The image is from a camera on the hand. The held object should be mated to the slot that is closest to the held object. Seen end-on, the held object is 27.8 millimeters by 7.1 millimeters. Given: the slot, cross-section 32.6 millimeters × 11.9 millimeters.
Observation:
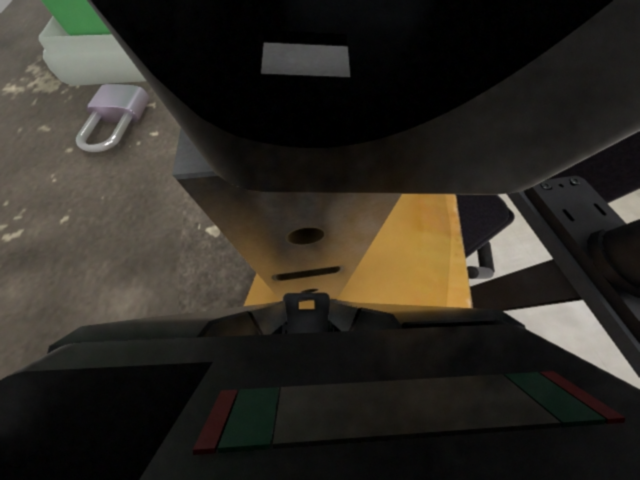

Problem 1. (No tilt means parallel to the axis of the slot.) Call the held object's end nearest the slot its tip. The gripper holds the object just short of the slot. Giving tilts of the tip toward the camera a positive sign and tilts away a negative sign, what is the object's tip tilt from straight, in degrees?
+2.4°
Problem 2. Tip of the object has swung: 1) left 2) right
2
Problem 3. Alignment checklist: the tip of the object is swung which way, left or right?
right
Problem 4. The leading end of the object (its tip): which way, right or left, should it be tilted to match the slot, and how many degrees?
Left, 6.1°
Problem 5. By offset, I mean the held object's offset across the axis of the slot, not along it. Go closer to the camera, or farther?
Closer.
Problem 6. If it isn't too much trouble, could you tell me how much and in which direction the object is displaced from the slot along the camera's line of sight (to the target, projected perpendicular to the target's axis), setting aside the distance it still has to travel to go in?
7.9 mm away from the camera
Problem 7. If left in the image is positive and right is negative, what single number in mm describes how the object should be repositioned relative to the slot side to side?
-2.3 mm
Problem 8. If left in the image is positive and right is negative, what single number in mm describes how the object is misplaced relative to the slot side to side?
+2.3 mm
